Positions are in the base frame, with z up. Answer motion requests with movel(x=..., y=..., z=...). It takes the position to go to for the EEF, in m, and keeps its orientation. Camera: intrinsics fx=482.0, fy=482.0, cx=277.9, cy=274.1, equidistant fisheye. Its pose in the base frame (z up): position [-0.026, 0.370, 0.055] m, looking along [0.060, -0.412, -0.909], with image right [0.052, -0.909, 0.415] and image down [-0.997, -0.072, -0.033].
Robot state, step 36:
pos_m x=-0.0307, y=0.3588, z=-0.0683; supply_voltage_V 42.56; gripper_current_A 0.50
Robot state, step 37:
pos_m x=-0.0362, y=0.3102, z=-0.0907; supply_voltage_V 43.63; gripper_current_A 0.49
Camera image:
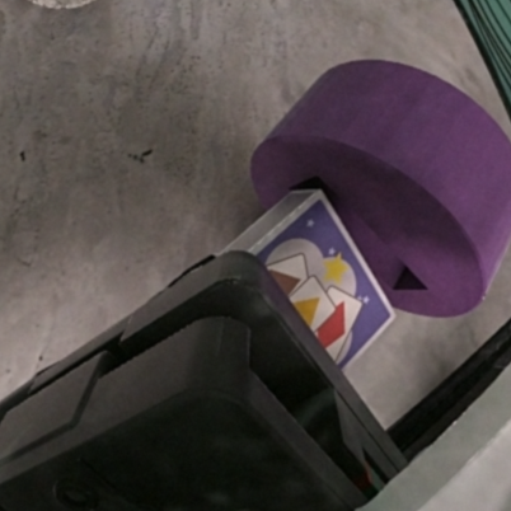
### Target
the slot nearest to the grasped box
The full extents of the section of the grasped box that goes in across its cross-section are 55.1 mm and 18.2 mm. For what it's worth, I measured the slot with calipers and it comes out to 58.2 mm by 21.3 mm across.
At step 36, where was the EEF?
x=-0.0307, y=0.3588, z=-0.0683

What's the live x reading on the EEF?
-0.0362

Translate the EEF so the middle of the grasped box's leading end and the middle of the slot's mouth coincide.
movel(x=-0.0306, y=0.3056, z=-0.0905)
